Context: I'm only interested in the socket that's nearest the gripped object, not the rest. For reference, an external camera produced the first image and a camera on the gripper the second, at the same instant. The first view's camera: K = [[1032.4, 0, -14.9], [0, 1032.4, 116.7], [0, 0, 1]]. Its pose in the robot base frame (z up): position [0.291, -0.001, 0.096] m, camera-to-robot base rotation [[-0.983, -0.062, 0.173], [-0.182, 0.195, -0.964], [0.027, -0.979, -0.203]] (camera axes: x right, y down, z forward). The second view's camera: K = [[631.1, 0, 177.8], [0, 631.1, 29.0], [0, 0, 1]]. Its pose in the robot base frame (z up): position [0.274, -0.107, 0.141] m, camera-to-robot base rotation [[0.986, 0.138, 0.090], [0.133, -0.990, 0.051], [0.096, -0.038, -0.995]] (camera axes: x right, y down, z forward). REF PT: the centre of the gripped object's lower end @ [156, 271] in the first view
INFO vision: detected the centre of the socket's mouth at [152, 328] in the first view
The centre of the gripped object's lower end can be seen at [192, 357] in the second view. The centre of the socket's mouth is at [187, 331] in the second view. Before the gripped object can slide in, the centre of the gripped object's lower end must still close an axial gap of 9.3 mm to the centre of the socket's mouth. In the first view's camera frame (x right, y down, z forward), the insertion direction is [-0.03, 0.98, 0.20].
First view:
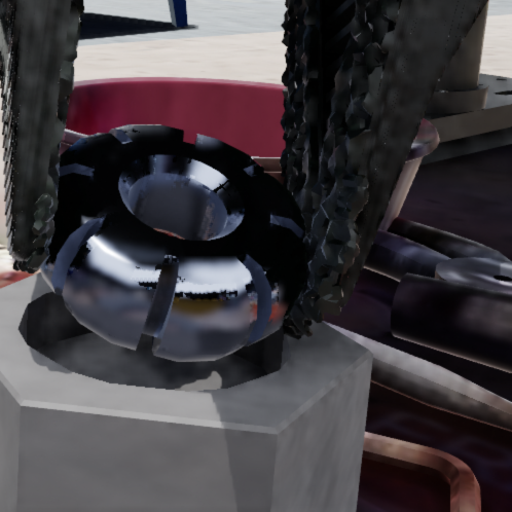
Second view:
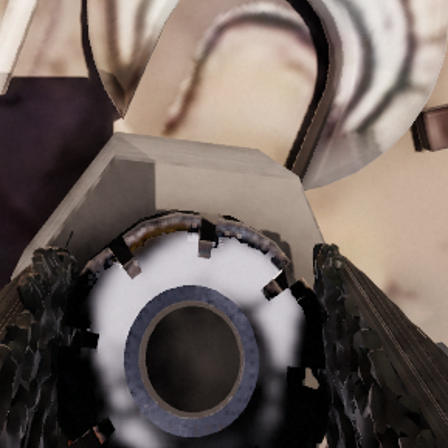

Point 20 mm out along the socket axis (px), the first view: [160, 202]
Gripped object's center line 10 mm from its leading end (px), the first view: [172, 223]
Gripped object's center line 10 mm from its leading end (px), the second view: [191, 357]
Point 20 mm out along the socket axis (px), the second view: [202, 394]
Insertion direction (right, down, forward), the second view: [-0.10, 0.04, 0.99]
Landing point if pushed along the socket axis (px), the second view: [186, 331]
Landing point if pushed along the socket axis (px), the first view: [153, 328]
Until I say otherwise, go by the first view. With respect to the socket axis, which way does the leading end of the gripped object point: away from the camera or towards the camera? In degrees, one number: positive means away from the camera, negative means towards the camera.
+24
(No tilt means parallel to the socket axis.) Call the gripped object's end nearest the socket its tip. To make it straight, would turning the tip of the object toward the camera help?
Yes
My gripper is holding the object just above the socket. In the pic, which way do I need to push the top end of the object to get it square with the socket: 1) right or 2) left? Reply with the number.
2
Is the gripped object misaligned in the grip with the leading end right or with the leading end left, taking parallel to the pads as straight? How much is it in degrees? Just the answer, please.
0 deg
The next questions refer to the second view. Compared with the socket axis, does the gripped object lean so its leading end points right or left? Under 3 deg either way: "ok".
ok
